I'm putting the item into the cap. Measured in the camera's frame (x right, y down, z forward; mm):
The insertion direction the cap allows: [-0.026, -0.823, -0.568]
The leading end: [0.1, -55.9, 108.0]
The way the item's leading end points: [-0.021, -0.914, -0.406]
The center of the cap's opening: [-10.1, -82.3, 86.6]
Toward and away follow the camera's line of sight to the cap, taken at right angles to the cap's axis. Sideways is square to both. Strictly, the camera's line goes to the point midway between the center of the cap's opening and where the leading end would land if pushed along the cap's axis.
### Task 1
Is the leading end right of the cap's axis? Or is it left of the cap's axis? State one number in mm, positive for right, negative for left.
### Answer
9.4
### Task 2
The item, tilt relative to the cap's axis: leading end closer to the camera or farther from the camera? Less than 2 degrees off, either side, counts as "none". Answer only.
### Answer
farther
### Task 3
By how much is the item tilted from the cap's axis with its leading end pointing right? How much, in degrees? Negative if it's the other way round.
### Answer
1
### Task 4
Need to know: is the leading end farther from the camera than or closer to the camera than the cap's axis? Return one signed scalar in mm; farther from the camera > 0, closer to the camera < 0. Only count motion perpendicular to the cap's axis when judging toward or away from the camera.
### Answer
2.2
